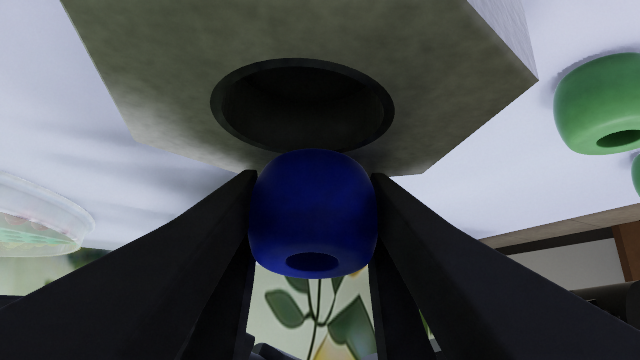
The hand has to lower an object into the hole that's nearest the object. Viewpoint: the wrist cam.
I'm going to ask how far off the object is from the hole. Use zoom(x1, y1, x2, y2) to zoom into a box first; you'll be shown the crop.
zoom(180, 0, 490, 310)
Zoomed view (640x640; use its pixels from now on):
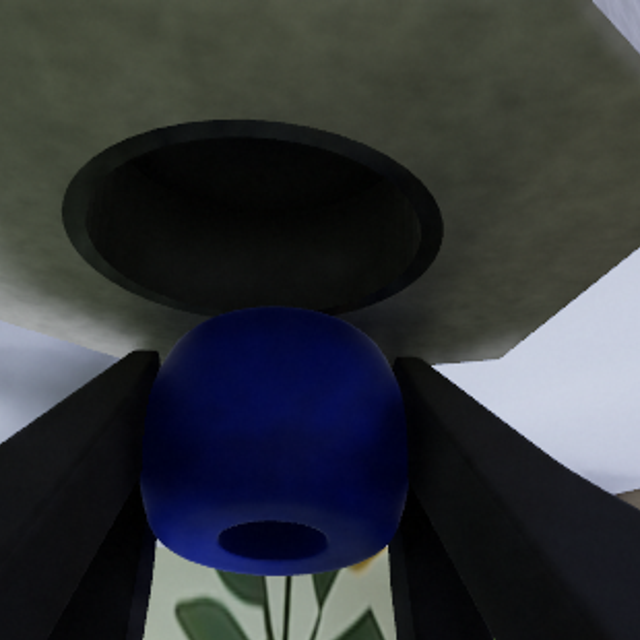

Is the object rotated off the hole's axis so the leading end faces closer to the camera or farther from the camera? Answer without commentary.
Farther

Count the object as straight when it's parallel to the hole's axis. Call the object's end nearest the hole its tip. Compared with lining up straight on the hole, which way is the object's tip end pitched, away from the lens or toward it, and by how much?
Away from the lens, 11°

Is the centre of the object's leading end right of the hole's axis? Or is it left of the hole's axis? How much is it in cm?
Right, 0.29 cm

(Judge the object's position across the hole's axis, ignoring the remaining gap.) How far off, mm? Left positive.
-2.9 mm

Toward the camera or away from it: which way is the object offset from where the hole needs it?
Away

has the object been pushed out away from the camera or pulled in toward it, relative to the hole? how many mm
pushed out away from the camera, 20.7 mm

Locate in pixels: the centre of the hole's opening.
(253,242)

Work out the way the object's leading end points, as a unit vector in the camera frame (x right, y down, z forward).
[0.01, -0.84, 0.54]

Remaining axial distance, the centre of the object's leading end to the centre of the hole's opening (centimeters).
0.35 cm

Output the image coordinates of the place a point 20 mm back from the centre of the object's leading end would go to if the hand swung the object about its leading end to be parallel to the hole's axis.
(270,541)

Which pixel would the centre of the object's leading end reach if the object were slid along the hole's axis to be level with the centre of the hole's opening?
(278,336)

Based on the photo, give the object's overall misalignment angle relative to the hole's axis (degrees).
11°
